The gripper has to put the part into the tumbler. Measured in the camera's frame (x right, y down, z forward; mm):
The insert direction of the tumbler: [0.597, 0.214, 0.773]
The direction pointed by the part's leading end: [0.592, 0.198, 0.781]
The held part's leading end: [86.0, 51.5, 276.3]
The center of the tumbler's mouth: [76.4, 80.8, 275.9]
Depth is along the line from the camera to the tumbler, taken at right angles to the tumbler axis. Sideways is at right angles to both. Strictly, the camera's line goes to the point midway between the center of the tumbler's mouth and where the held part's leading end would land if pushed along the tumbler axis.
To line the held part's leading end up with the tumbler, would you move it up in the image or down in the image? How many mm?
down, 29 mm
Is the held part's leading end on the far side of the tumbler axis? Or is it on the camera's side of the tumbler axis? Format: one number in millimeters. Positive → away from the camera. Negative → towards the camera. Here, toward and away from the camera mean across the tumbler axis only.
-10
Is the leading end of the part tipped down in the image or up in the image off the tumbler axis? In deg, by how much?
up, 1°
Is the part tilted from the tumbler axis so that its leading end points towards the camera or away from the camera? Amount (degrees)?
0°
